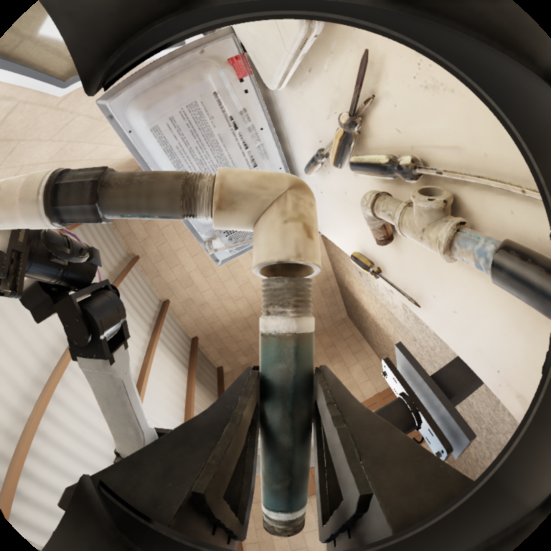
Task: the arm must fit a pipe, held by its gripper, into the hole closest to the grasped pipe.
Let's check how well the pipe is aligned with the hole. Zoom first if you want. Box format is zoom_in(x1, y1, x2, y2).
zoom_in(170, 200, 440, 470)
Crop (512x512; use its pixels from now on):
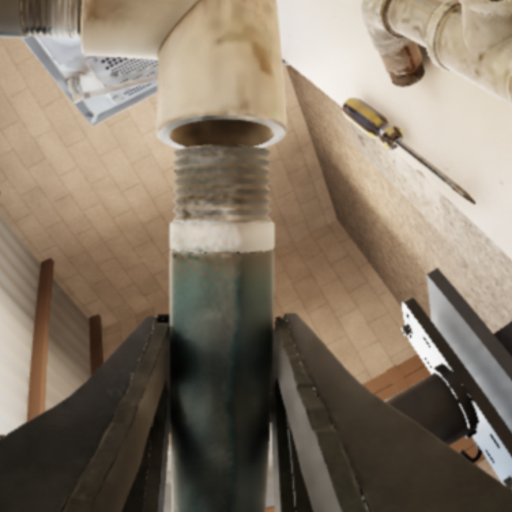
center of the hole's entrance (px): [221, 136]
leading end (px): [221, 151]
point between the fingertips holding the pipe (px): [222, 338]
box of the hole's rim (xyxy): [170, 119, 271, 149]
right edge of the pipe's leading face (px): [270, 151]
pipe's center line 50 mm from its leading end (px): [220, 388]
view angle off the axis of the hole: 73°
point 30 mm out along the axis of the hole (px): [223, 282]
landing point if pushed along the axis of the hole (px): [221, 136]
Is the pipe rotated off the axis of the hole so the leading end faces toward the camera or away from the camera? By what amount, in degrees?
toward, 7°
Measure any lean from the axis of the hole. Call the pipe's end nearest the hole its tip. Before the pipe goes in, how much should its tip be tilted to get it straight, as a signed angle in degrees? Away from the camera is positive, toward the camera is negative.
+7°
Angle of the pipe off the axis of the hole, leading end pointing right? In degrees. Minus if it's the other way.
1
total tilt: 8°
